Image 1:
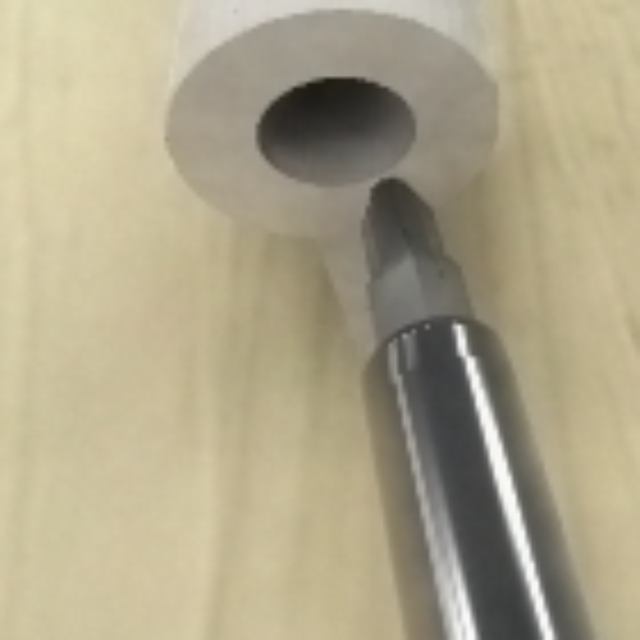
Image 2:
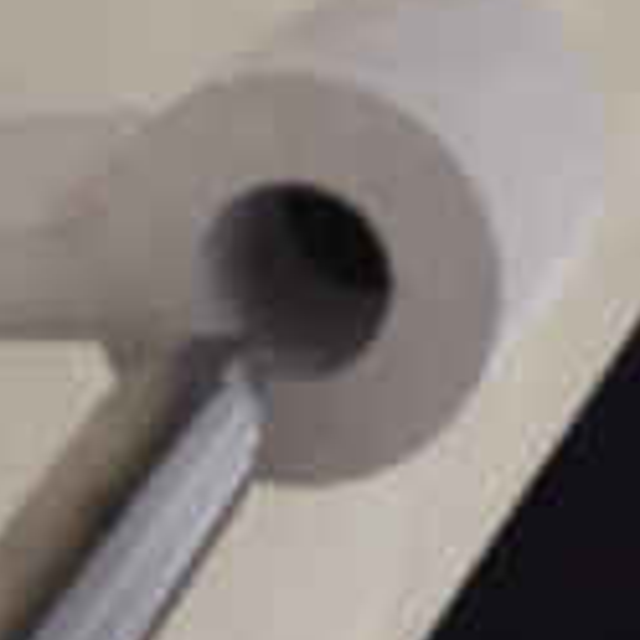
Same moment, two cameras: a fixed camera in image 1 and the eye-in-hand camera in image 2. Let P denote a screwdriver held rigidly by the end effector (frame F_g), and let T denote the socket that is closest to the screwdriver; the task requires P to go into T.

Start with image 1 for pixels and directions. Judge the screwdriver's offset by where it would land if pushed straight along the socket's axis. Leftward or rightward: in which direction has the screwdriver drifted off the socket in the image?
Rightward

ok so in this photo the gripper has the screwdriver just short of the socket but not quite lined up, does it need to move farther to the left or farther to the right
farther to the left

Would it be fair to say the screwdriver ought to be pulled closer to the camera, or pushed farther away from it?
pulled

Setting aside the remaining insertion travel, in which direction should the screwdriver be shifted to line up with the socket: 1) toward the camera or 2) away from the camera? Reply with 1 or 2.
1

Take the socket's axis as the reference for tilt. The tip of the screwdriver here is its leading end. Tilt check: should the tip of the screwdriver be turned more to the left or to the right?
right

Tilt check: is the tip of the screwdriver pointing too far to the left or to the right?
left

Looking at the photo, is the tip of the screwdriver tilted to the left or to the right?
To the left.
